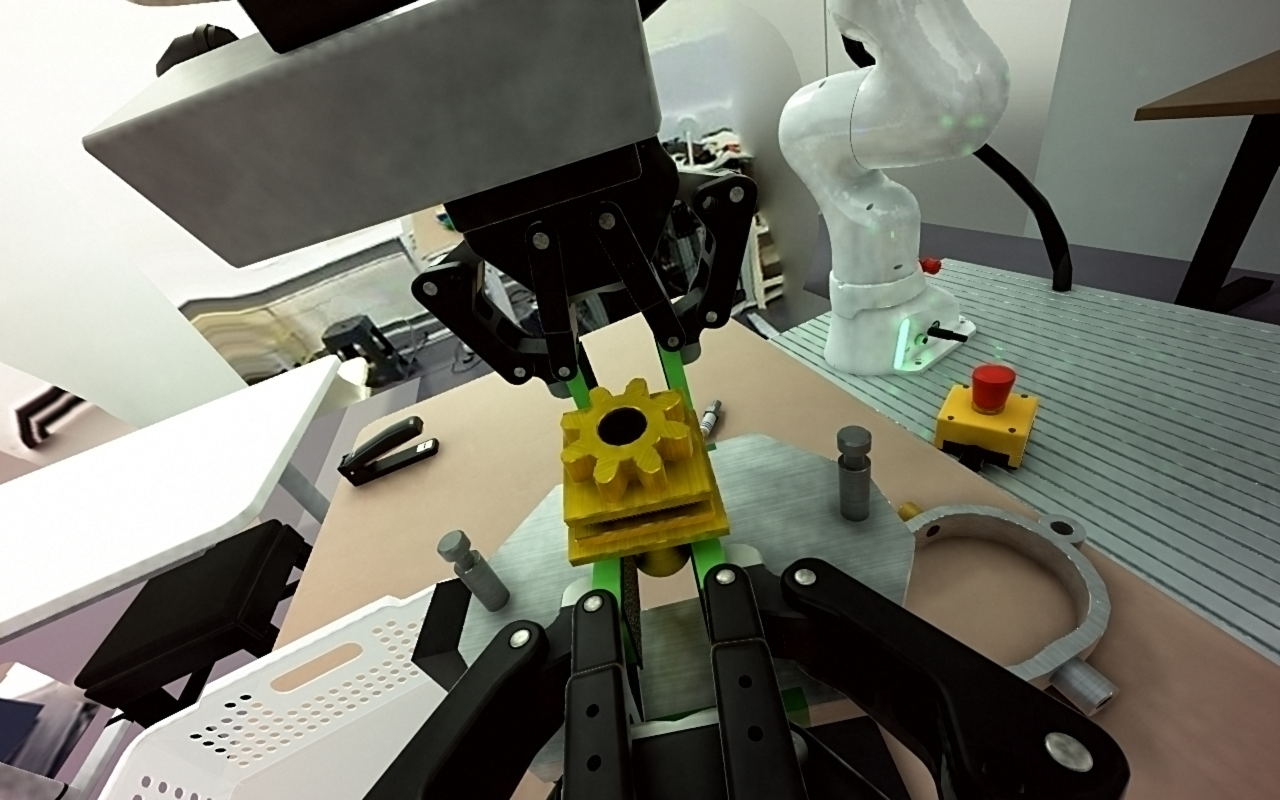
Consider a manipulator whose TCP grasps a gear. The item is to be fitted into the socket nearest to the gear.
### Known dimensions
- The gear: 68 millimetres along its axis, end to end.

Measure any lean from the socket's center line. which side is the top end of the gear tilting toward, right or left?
right
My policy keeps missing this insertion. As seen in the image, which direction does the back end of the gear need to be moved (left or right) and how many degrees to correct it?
Left, 2 degrees
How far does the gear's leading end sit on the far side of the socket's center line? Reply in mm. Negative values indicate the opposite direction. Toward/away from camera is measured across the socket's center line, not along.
-3
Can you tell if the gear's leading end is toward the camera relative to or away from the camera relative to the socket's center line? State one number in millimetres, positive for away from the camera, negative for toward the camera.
-3
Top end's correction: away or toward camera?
away
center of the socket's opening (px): [669, 556]
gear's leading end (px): [661, 547]
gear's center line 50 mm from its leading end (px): [635, 466]
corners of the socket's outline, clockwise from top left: [621, 530], [707, 508], [729, 589], [626, 613]
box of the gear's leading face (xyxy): [630, 519, 691, 577]
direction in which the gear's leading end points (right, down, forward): [0.18, 0.68, 0.71]
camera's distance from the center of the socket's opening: 17.7 cm
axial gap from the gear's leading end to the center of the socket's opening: 10 mm
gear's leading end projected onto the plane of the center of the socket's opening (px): [667, 564]
